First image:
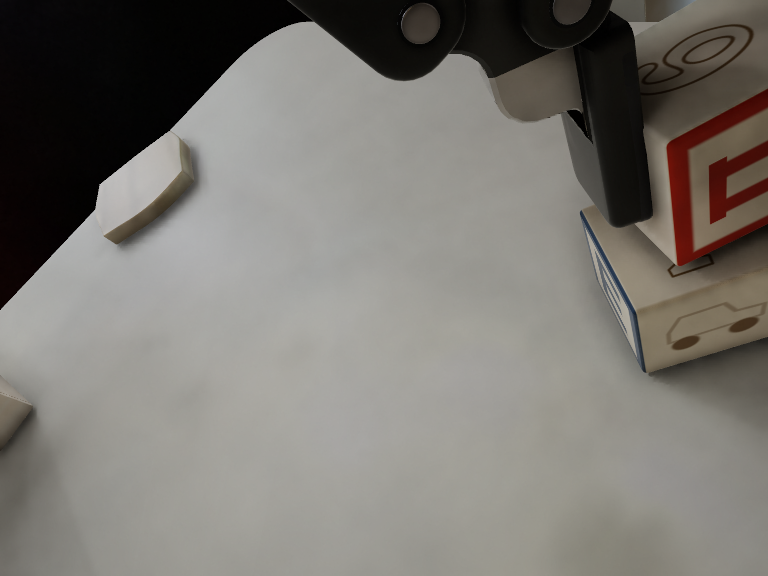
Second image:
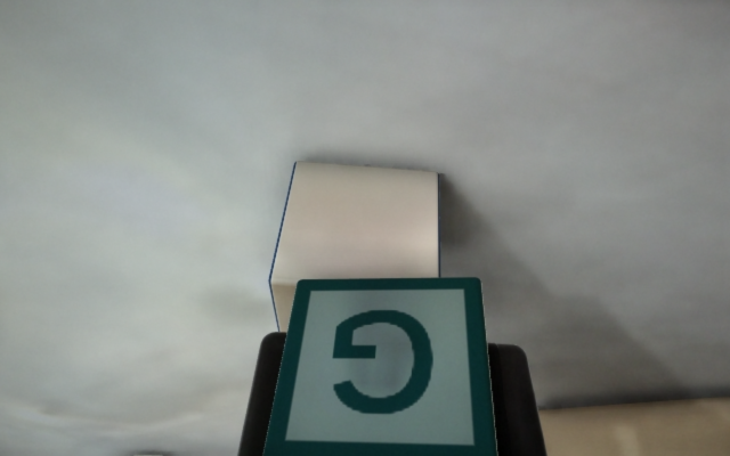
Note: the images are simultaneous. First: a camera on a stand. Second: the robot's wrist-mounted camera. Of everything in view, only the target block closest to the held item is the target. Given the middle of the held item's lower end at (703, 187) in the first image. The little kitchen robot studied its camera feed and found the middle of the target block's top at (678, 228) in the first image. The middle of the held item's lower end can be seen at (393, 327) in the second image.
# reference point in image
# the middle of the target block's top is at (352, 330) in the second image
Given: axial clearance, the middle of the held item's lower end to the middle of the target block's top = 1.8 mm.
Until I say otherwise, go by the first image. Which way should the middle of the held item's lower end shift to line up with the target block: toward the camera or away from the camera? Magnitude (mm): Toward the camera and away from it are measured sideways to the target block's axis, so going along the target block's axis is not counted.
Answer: 9 mm toward
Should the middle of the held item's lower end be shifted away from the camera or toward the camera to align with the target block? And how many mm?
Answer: 9 mm toward
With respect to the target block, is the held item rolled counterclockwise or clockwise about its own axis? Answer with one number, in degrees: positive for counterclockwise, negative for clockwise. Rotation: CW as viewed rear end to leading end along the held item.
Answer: 8.8
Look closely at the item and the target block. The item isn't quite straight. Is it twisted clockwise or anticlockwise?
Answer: anticlockwise
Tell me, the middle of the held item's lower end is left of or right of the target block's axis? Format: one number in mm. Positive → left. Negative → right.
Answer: -4
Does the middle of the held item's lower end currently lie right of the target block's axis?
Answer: yes
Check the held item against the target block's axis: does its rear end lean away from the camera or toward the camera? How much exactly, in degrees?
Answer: 4.6° away
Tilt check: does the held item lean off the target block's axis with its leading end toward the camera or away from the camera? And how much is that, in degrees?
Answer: 4.6° toward
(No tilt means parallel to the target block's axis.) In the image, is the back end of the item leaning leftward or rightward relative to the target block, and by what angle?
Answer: Leftward, 2.0°
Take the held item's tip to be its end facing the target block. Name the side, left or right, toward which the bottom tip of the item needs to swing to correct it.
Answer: left
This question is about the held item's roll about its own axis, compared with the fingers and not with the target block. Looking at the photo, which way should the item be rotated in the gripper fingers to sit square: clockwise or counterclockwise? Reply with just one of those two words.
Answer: clockwise
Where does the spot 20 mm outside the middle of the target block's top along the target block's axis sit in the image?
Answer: (676, 158)
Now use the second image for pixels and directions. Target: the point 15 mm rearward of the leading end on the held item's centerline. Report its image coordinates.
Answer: (390, 405)
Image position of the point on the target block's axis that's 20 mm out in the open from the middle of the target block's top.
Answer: (341, 436)
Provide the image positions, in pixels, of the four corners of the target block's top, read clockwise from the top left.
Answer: (265, 281), (442, 295), (422, 369), (281, 357)
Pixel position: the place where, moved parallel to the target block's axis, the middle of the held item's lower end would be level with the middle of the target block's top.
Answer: (394, 318)
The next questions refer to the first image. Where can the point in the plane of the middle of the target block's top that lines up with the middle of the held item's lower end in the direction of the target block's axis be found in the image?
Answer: (703, 193)
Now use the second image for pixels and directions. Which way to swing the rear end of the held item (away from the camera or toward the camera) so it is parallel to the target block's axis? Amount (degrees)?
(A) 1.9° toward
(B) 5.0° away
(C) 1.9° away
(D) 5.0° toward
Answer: B
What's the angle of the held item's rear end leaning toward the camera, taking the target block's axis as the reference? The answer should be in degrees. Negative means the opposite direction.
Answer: 5.0
